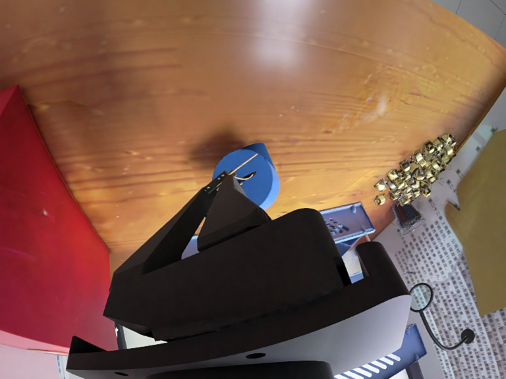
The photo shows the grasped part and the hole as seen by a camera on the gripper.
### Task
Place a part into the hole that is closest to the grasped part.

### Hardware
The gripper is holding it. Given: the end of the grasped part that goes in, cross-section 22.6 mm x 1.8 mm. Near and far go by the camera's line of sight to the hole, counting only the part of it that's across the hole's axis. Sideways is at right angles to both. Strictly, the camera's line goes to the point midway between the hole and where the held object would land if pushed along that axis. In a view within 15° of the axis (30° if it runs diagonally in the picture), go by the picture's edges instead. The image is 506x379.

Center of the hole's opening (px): [241, 180]
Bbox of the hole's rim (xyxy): [228, 173, 253, 187]
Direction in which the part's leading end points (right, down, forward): [0.17, -0.09, 0.98]
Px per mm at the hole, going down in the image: 1.3
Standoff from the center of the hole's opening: 23 mm
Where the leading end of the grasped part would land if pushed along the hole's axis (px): [249, 187]
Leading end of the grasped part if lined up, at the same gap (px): [231, 175]
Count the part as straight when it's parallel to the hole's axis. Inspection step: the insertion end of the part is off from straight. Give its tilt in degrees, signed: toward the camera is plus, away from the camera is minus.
-9.7°
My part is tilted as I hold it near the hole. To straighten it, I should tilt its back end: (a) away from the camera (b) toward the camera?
a
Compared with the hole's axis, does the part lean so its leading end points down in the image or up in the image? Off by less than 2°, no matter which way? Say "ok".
Up
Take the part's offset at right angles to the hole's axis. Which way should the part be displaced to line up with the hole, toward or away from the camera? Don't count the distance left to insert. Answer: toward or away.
away
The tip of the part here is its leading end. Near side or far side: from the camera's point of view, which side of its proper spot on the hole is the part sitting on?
Near side
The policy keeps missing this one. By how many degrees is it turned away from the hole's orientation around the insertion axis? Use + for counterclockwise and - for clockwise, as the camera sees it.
11.3°
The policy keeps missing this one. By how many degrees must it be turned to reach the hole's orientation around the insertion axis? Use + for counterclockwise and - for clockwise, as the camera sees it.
-11.3°
